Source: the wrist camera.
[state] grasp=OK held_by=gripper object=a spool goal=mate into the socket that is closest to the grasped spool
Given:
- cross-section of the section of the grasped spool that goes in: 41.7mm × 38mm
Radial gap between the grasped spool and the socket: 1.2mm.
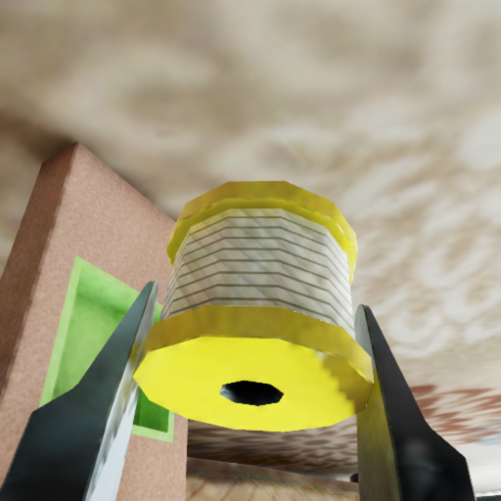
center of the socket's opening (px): (126,352)
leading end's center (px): (183,334)
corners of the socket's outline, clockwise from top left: (81,266), (174,318), (167,433), (50,404)
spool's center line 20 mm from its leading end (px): (246,315)
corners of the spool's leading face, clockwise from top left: (174,258), (214,291), (192,421), (139,395)
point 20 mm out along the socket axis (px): (176,336)
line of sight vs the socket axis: 47.0 degrees
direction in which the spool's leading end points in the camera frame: [-0.82, 0.32, 0.47]
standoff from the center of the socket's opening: 31 mm
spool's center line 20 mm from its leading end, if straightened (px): (250,313)
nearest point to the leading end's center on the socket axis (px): (207,326)
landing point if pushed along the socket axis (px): (96,361)
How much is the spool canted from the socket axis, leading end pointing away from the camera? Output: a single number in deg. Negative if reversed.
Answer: 5.4
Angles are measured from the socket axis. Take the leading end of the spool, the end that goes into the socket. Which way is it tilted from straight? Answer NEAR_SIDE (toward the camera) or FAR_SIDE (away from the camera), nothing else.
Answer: FAR_SIDE
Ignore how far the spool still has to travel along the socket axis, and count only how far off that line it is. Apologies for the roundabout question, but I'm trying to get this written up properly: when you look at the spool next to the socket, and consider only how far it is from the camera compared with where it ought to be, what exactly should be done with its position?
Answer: Move it farther from the camera
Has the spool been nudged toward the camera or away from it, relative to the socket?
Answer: Toward it
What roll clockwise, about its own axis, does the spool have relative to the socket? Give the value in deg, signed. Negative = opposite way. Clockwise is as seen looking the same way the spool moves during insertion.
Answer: 8.1
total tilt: 5.4 degrees
